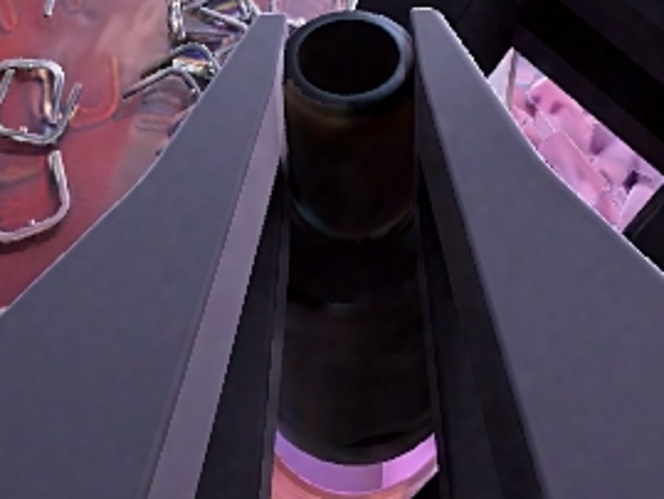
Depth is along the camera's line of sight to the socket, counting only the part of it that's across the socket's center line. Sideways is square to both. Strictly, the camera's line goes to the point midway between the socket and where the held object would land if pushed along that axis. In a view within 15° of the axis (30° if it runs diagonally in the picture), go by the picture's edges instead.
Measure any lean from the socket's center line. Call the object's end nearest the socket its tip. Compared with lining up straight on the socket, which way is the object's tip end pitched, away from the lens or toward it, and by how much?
Toward the lens, 7.6°
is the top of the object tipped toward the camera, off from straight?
no
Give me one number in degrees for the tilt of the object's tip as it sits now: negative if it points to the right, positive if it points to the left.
-15.4°
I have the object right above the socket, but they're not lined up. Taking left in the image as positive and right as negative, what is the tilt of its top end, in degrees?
15.4°
